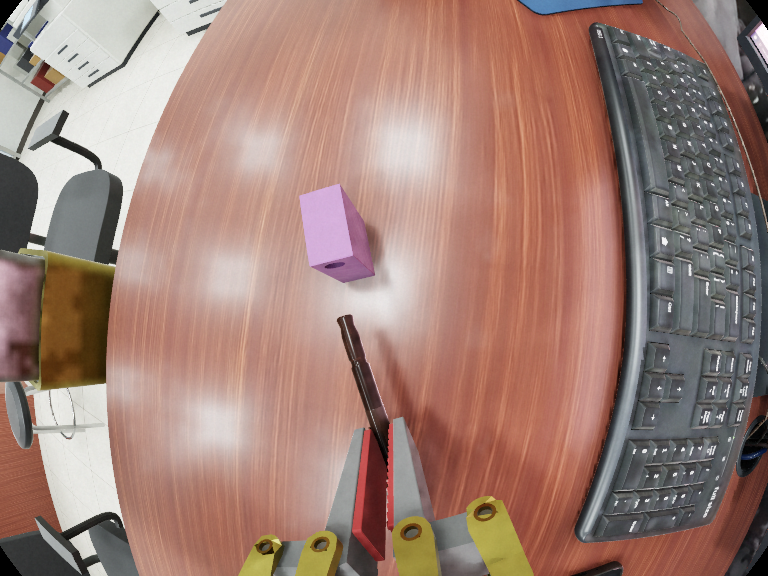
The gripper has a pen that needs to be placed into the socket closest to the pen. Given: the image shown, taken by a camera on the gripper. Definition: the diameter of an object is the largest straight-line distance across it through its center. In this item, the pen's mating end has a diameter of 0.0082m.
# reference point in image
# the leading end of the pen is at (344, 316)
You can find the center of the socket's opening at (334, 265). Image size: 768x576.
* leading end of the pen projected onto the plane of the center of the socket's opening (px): (334, 265)

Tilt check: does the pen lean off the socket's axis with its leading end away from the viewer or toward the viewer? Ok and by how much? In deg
4° away
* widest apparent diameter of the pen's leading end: 18 px
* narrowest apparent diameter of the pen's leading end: 3 px
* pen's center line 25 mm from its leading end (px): (360, 368)
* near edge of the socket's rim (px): (334, 262)

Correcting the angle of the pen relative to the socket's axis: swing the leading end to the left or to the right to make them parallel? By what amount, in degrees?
6° right

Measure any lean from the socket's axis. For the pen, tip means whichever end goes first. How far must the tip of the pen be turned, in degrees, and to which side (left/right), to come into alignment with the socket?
6 degrees, right
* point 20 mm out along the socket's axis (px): (342, 306)
